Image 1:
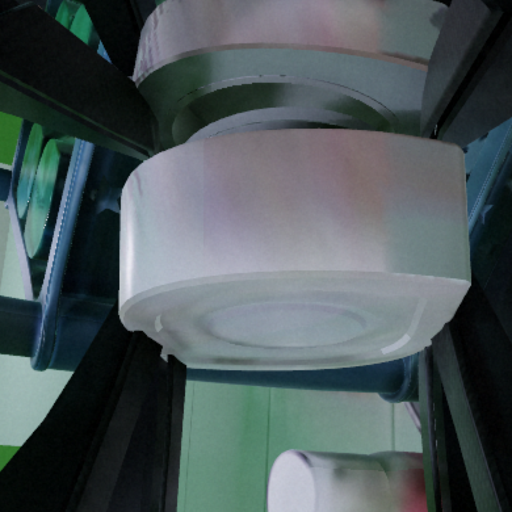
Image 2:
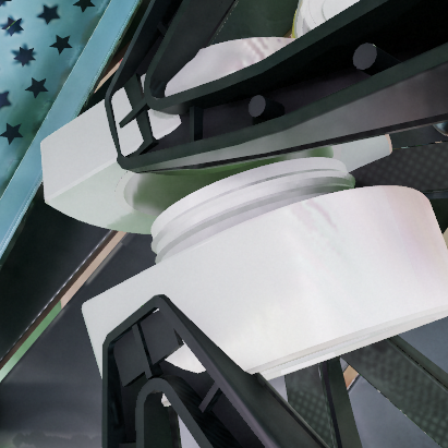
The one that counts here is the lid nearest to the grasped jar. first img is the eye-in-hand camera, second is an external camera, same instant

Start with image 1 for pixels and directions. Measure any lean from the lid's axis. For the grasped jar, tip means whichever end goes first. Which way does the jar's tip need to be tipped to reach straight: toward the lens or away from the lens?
Toward the lens, by 4°.
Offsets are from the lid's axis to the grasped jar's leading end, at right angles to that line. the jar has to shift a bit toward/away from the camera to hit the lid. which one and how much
away, 2.4 mm
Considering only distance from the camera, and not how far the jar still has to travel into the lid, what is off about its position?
It is too close to the camera
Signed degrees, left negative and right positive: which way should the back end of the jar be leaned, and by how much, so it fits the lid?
-5°
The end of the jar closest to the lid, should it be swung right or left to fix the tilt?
It should be swung right.
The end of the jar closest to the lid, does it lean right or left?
It leans left.
